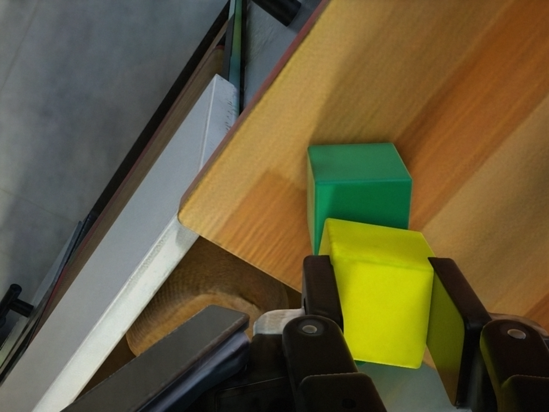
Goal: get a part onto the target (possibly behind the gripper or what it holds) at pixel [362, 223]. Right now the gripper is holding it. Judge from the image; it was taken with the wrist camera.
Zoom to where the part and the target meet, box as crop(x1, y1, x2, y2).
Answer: crop(270, 160, 500, 390)
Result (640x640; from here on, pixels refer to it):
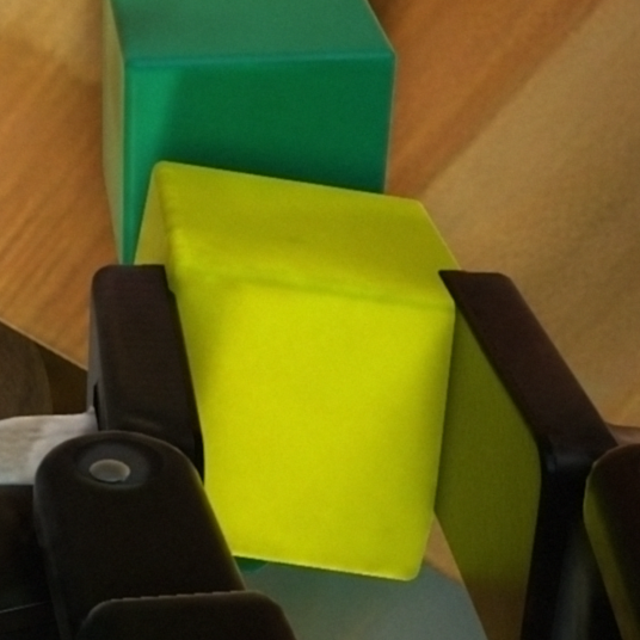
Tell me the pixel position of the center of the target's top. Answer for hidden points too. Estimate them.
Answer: (257, 177)
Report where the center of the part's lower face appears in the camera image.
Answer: (261, 302)
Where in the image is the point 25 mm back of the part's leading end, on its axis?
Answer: (294, 408)
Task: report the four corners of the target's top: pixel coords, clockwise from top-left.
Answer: (126, 63), (398, 53), (378, 282), (124, 293)
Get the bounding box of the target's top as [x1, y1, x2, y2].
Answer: [124, 53, 398, 293]
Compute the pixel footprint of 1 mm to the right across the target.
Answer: 9.2
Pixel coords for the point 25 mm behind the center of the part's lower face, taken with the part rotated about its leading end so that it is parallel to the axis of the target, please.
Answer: (303, 446)
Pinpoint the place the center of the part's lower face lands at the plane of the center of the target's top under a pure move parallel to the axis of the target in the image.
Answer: (250, 264)
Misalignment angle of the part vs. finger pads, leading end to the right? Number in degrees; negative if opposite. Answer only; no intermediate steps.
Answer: 0.1
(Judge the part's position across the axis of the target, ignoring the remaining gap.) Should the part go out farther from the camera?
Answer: No
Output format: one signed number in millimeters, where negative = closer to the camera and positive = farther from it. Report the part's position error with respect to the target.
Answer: 10.7
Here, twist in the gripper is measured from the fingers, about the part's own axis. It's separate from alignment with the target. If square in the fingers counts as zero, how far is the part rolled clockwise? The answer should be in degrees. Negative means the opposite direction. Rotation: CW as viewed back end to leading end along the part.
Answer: 7.7
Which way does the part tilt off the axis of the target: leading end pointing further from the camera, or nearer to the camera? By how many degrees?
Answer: Further, 10.0 deg
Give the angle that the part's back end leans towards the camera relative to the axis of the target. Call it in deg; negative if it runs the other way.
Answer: 10.0
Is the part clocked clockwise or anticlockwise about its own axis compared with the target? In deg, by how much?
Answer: Clockwise, 10.5 deg
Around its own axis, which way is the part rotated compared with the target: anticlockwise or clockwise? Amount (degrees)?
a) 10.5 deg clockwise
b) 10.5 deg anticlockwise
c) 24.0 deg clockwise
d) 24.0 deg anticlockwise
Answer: a
